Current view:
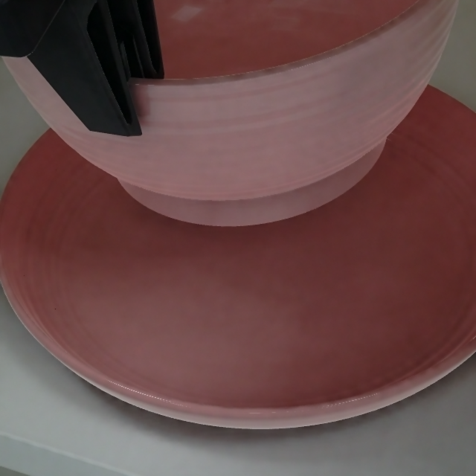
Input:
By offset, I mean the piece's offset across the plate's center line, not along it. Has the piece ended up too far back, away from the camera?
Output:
Yes

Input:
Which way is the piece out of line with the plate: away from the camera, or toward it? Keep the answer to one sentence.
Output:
It is out of line away from the camera.

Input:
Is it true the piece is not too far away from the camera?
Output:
No

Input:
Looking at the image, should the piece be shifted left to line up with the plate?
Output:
No

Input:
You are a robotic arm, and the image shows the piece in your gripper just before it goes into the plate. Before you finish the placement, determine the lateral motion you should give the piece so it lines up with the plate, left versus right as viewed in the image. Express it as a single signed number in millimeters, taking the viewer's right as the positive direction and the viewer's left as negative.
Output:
+4.4 mm

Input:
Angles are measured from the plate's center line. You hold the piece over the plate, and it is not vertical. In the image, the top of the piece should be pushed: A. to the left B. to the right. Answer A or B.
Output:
B

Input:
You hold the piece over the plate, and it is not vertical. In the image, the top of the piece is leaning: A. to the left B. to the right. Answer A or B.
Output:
A
